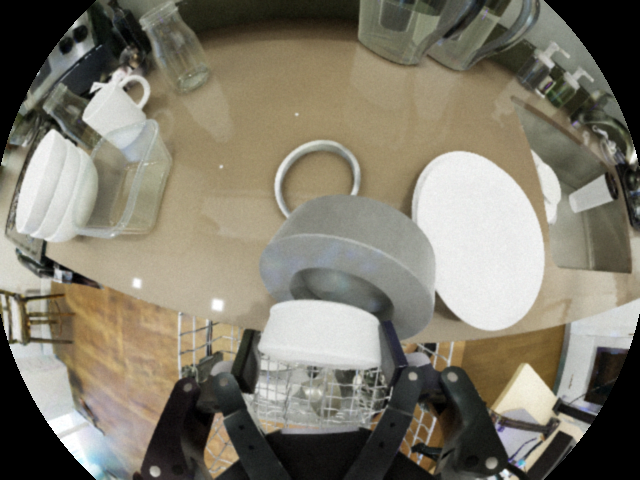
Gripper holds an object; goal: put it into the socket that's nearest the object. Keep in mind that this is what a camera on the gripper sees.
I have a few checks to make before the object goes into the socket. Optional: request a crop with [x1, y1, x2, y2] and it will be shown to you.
[260, 210, 510, 460]
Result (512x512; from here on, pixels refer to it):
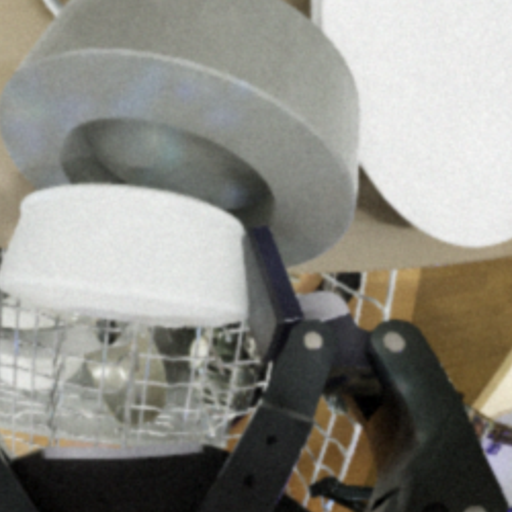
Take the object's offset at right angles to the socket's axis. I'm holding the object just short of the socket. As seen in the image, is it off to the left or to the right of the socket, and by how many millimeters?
To the left, 5.7 mm
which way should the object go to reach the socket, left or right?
right
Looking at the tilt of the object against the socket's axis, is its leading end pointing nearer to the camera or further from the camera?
nearer
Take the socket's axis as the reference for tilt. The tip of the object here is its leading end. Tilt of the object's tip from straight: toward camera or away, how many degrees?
Toward, 7°
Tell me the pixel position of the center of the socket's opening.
(163, 194)
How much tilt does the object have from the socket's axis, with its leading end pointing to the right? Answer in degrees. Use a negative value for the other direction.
-14
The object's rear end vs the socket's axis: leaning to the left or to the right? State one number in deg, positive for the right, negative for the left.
14
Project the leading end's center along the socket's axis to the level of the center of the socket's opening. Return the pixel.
(146, 187)
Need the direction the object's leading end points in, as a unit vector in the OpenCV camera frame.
[0.13, -0.79, 0.59]
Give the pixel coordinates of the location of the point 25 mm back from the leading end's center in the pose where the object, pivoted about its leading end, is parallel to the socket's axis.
(102, 293)
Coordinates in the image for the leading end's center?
(132, 221)
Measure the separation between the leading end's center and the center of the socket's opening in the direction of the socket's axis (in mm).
13.0 mm
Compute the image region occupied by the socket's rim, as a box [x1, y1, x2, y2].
[59, 117, 275, 247]
